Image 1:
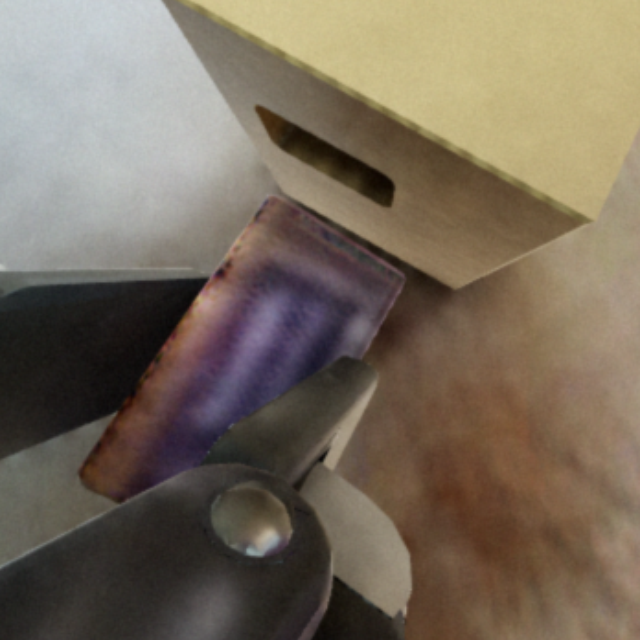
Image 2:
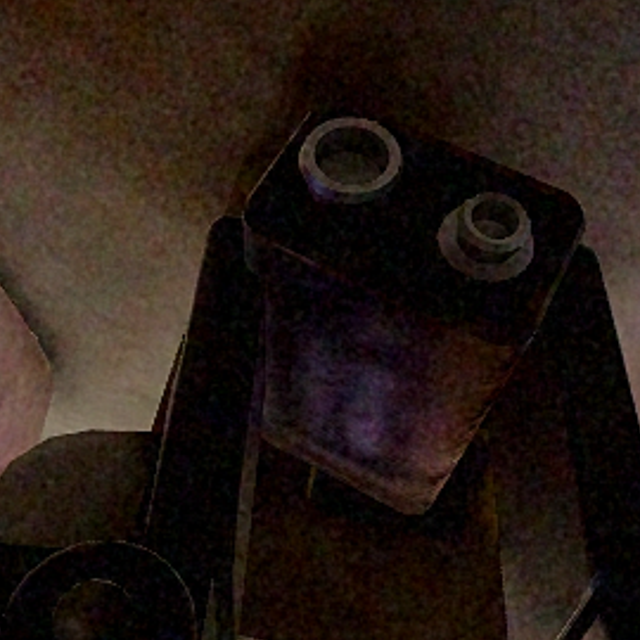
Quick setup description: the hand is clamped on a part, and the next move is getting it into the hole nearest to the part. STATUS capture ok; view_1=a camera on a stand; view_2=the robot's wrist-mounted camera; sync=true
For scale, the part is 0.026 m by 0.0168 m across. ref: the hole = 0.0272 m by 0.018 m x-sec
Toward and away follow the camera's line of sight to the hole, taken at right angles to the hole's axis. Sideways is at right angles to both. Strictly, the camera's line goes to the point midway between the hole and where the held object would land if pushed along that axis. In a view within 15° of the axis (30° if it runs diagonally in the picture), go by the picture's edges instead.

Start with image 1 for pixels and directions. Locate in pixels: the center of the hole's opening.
(327, 161)
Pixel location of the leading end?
(335, 239)
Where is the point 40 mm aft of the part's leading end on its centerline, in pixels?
(196, 460)
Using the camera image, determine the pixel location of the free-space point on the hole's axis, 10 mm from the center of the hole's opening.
(297, 206)
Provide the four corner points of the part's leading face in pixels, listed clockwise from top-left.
(270, 187), (412, 278), (384, 277), (268, 205)
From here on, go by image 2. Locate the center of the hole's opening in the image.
(409, 470)
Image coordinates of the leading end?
(357, 423)
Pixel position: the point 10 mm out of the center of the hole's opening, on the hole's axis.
(421, 443)
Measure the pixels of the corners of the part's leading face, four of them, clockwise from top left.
(301, 332), (474, 417), (421, 525), (240, 429)
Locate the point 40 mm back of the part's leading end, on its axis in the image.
(406, 244)
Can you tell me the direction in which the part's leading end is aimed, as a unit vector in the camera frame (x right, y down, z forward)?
[-0.01, 0.45, 0.89]
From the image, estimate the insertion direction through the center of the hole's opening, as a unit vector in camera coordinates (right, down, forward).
[-0.01, 0.46, 0.89]
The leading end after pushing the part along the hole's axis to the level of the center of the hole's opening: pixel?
(349, 456)
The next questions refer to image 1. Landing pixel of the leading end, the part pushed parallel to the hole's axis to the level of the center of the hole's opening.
(369, 184)
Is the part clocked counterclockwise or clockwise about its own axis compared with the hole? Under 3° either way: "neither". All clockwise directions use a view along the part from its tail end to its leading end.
Clockwise
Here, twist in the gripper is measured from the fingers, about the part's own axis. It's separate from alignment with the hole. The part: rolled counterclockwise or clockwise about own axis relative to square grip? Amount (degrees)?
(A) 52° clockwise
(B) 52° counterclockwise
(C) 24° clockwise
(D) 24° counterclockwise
C
